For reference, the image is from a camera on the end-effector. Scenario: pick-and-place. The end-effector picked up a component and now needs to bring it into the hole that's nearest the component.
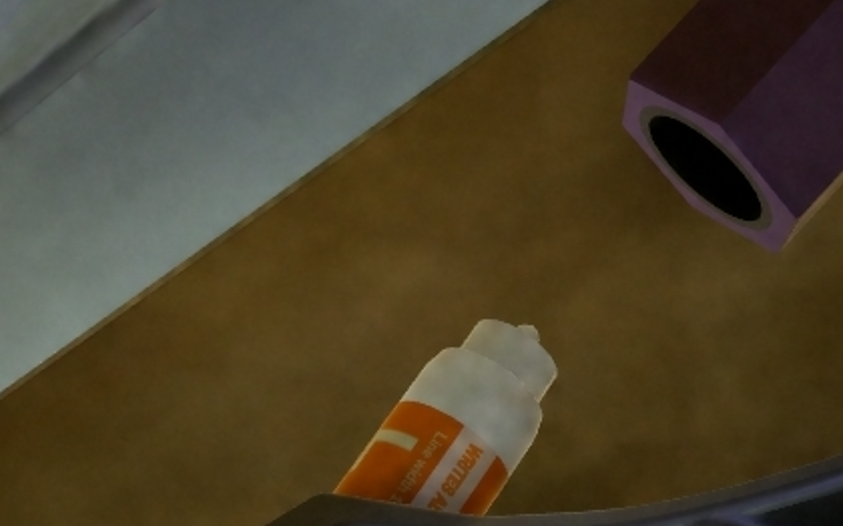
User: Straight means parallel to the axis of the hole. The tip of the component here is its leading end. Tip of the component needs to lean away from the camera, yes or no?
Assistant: No
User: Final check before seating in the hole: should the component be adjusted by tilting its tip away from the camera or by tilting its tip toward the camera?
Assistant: It should be adjusted by tilting its tip 16° toward the camera.
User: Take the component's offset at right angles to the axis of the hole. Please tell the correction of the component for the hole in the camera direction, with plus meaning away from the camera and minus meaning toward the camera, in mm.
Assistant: +11 mm
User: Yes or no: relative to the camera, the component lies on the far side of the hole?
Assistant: No
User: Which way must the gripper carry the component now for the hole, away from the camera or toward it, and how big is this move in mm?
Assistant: Away from the camera, 11 mm.
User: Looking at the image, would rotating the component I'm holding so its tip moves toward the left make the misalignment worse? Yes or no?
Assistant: Yes
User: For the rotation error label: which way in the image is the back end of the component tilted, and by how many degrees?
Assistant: Right, 7°
